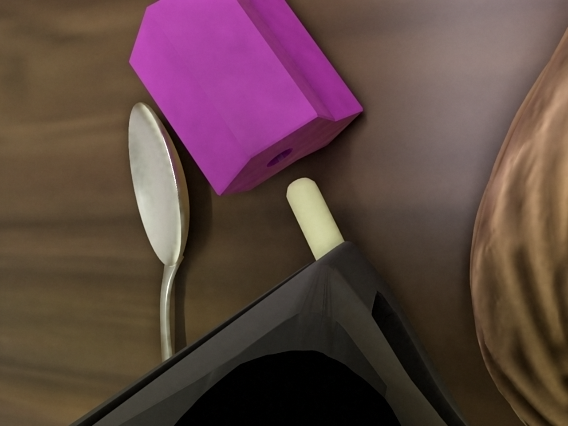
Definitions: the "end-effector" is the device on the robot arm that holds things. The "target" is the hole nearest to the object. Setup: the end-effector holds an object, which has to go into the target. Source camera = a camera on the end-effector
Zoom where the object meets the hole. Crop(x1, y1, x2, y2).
crop(200, 80, 360, 240)
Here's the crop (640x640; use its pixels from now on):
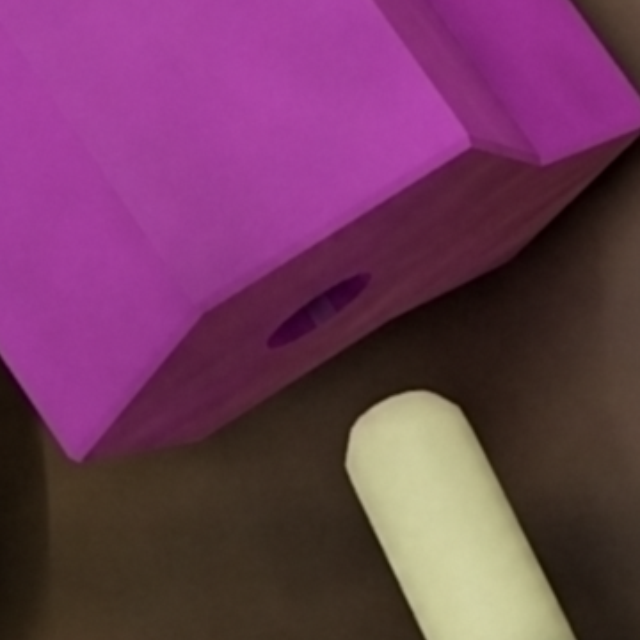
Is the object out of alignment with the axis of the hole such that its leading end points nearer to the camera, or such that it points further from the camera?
Further
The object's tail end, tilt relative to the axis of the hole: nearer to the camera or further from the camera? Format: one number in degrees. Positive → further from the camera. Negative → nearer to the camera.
-20
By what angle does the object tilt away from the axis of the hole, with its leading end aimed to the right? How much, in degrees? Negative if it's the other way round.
+8
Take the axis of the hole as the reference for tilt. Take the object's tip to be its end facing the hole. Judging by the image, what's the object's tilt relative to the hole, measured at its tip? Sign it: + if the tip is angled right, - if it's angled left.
8°
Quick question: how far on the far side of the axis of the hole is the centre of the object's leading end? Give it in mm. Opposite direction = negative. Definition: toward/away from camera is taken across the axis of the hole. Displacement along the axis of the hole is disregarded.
-9.2
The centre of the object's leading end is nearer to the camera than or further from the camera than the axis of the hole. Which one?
Nearer
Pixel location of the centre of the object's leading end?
(391, 413)
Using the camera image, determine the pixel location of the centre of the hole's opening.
(318, 311)
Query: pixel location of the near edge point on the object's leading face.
(378, 388)
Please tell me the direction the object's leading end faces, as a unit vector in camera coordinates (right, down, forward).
[-0.37, -0.83, 0.41]
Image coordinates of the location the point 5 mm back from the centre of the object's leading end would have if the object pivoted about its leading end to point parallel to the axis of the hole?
(441, 485)
